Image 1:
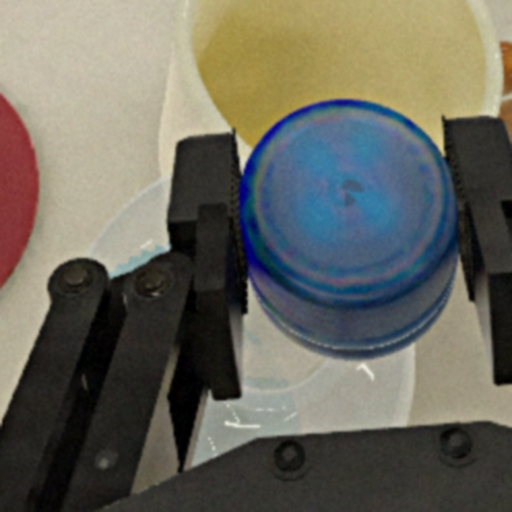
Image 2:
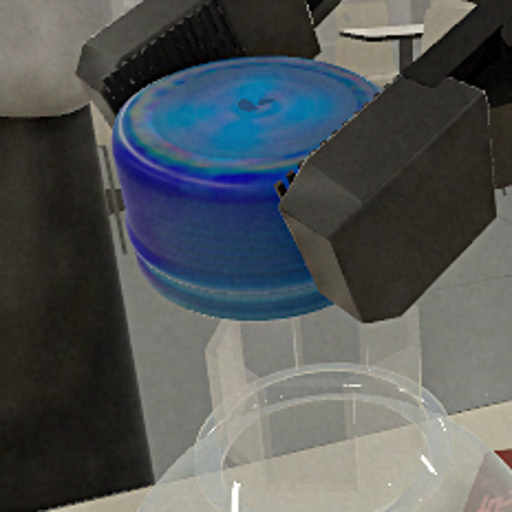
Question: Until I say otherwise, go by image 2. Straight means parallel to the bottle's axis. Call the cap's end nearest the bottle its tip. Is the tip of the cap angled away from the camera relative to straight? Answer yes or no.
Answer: yes
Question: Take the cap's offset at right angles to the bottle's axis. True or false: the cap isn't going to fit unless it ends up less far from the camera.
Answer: True
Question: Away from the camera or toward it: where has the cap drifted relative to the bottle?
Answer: Away from it
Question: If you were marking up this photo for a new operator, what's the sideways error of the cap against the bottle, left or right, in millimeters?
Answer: Left, 4.8 mm
